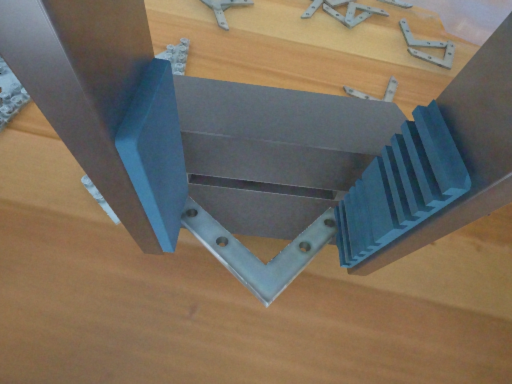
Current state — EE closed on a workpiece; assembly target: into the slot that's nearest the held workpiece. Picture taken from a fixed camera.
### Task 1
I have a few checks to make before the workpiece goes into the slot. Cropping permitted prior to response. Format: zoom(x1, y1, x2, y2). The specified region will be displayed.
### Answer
zoom(80, 80, 350, 350)
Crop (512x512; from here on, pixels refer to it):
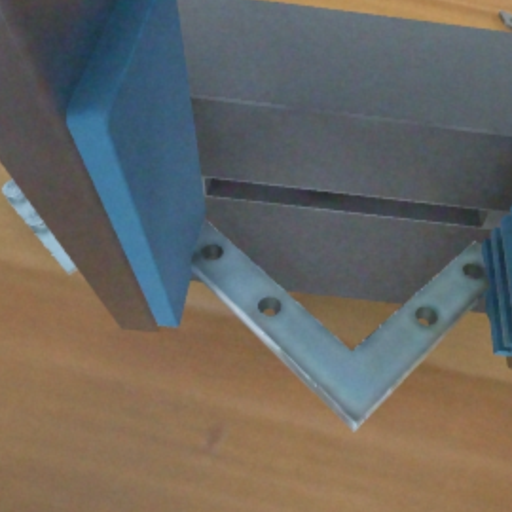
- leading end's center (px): (343, 232)
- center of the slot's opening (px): (346, 203)
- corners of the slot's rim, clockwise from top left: (204, 177), (489, 210), (482, 227), (205, 195)
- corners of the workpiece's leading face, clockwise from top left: (198, 216), (481, 240), (477, 247), (198, 225)
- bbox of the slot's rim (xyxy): [204, 177, 489, 227]
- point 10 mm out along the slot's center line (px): (344, 240)
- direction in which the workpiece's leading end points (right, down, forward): [-0.03, -0.68, 0.73]
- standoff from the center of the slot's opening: 7.9 mm
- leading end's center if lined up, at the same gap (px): (345, 232)
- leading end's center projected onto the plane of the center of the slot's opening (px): (345, 203)
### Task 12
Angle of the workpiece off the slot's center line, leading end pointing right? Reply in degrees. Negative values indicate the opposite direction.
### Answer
-5
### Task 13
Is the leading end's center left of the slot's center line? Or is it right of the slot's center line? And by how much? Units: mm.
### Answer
0.3 mm left
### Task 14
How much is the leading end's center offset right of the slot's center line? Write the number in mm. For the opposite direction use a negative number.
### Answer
-0.3
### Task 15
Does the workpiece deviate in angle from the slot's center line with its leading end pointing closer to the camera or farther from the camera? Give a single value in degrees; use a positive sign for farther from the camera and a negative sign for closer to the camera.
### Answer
-1
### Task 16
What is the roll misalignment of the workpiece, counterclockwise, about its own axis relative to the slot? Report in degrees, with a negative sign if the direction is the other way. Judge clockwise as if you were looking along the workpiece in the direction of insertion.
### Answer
-2
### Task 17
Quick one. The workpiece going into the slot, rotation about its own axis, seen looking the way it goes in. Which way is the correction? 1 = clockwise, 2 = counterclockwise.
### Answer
2
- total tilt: 5 degrees
